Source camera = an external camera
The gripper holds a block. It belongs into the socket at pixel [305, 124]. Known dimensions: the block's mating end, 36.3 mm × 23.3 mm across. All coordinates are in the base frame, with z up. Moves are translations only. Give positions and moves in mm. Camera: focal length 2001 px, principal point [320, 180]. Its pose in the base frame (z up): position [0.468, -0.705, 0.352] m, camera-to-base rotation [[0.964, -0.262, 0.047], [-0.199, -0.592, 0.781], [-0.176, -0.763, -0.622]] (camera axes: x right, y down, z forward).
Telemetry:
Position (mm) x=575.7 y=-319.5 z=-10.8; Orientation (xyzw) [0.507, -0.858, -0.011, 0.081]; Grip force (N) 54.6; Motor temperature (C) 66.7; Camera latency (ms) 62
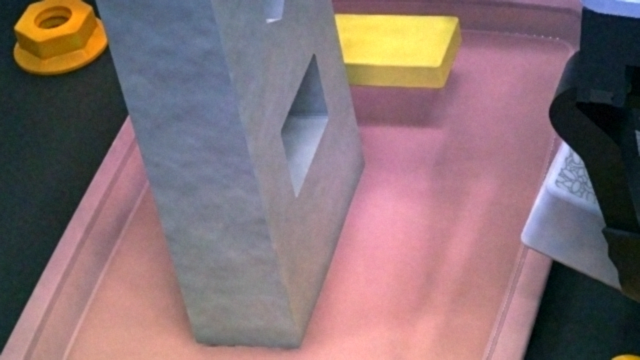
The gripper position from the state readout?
x=575.7 y=-319.5 z=-10.8
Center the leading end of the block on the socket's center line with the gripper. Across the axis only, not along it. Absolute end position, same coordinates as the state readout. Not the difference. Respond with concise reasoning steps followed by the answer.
Now at x=575.7 y=-319.5 z=-10.8
Move by x=8.3 y=16.9 z=-0.3
x: 575.7 + 8.3 = 584.0
y: -319.5 + 16.9 = -302.6
z: -10.8 - 0.3 = -11.1
Answer: x=584.0 y=-302.6 z=-11.1
